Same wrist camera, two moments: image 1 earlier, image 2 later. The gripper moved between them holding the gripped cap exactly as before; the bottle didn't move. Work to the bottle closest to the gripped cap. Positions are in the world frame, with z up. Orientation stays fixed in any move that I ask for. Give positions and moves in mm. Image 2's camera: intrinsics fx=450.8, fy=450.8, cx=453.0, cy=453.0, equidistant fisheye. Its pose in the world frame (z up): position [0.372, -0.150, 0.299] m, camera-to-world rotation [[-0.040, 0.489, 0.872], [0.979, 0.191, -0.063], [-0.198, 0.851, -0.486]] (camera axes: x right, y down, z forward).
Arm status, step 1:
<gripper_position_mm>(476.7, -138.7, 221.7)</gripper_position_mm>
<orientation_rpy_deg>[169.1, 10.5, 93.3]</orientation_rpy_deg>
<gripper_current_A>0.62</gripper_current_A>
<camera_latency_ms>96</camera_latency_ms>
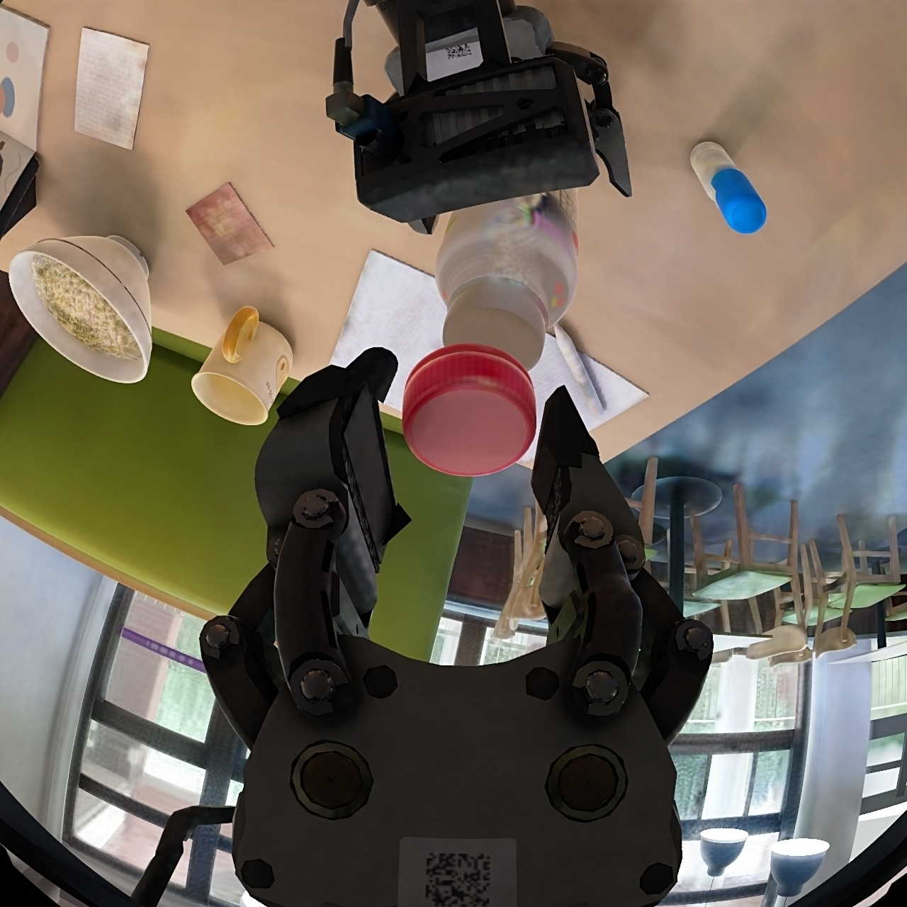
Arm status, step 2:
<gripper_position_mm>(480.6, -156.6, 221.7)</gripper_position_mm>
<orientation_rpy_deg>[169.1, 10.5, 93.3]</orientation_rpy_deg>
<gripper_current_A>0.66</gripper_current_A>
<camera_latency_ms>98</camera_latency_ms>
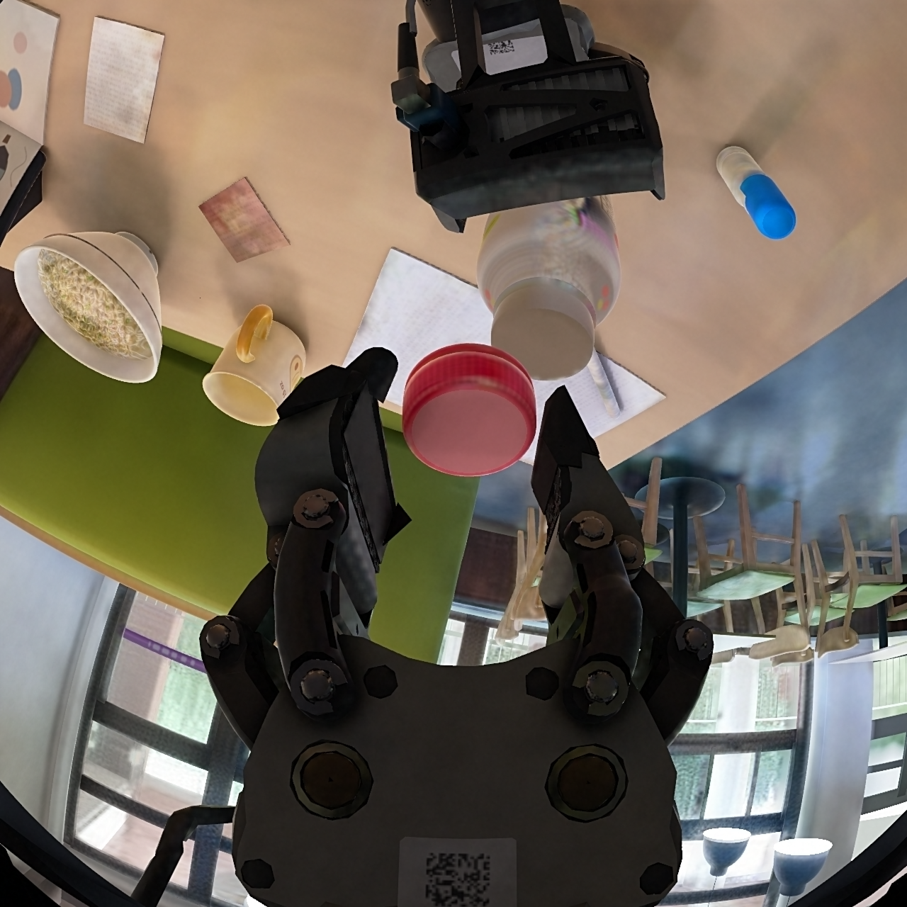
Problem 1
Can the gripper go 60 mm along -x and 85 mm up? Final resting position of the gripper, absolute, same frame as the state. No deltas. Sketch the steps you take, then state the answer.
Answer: Now at (480.6, -156.6, 221.7)
Move by (-60.0, 0.0, 85.0)
x: 480.6 - 60.0 = 420.6
y: -156.6 + 0.0 = -156.6
z: 221.7 + 85.0 = 306.7
Final answer: (420.6, -156.6, 306.7)

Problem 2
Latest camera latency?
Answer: 98 ms
